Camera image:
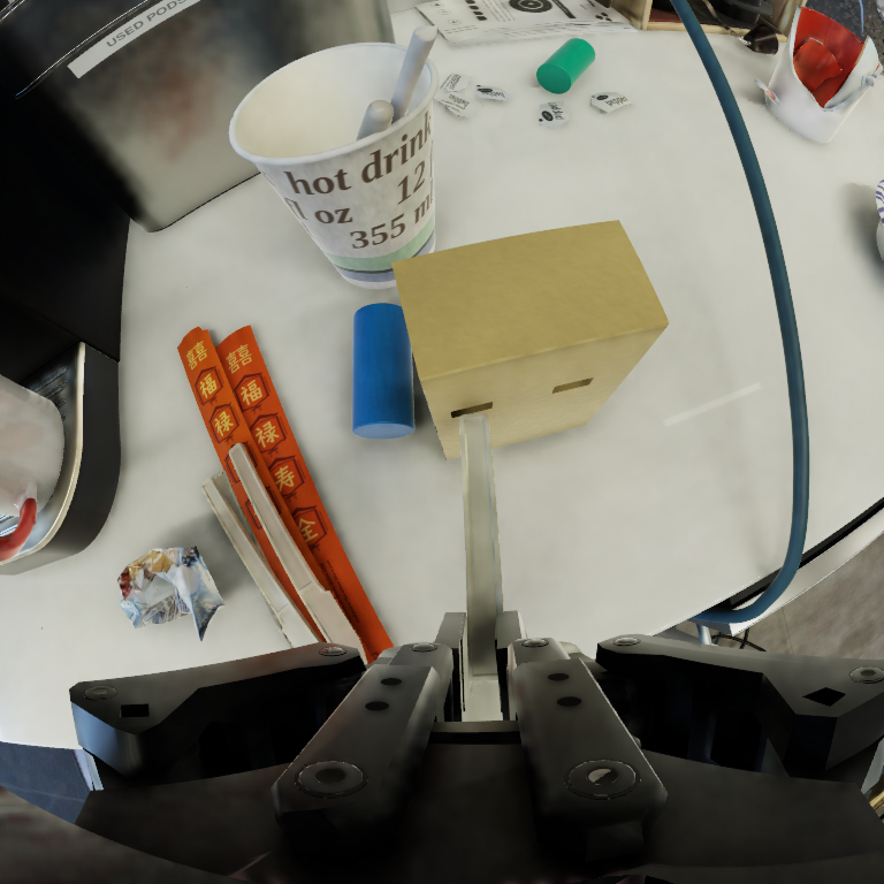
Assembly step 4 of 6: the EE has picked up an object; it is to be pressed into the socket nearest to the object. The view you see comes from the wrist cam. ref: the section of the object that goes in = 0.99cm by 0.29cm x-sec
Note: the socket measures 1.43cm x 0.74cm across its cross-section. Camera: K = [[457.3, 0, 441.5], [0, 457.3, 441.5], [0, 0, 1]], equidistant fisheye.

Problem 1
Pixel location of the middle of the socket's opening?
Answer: (471, 410)
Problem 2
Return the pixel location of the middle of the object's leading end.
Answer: (473, 414)
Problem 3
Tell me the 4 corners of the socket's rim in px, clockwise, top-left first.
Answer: (450, 412), (493, 401), (492, 408), (451, 418)
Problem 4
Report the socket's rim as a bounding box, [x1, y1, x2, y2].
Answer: [450, 401, 493, 418]
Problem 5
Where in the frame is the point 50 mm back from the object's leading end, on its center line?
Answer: (483, 574)
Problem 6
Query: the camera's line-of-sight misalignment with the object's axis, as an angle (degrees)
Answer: 73.6°
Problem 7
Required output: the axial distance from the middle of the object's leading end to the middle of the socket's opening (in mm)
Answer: 3.1 mm
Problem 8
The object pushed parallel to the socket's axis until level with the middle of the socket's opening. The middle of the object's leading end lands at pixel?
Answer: (471, 405)
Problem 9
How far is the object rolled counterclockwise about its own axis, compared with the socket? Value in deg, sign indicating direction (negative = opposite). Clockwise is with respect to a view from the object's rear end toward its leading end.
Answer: 1.3
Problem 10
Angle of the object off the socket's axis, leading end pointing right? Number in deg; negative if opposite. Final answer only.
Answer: 10.6
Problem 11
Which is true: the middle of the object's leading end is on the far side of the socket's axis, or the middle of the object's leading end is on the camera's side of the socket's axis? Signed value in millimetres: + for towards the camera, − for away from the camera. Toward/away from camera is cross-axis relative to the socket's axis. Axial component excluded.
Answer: 4.8
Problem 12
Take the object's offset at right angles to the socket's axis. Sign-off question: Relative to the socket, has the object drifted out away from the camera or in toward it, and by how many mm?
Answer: In toward the camera, 4.8 mm
